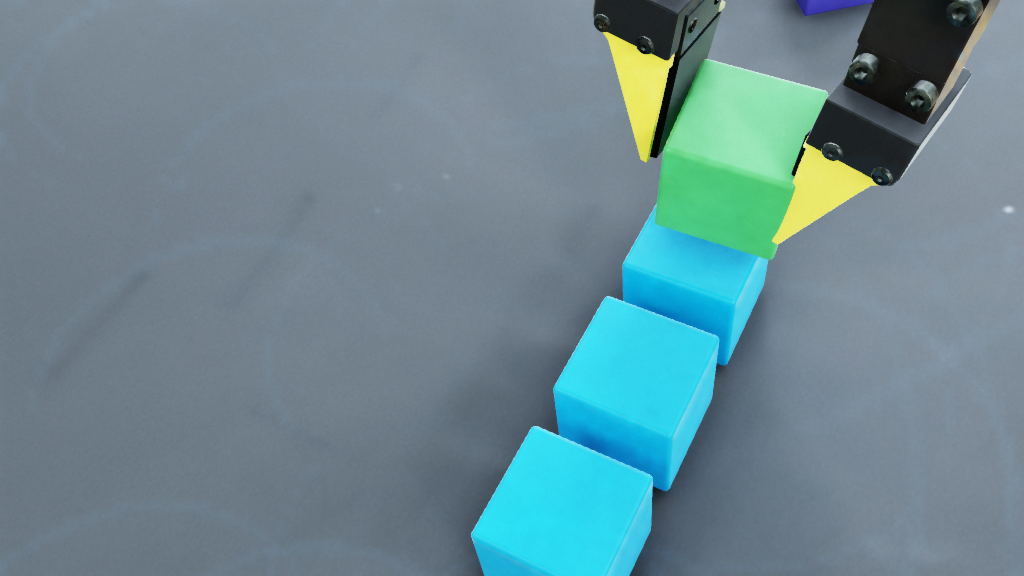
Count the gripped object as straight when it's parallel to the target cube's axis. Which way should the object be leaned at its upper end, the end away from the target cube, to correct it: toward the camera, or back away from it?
Back away from it
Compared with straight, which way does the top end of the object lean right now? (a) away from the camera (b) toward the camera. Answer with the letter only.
b
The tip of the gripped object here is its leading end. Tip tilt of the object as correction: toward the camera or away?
As correction, the tip should be tilted 4° toward the camera.
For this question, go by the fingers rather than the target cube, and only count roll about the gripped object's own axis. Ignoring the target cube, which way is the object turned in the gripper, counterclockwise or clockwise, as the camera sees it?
It's turned counterclockwise in the gripper.
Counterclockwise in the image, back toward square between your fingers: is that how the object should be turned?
No
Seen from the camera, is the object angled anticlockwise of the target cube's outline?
Yes
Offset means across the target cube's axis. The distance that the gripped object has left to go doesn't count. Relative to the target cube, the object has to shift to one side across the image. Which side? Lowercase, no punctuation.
left
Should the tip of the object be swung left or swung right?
It should be swung right.
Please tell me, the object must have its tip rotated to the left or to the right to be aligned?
To the right.
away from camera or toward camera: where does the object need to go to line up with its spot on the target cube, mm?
toward camera, 8.0 mm
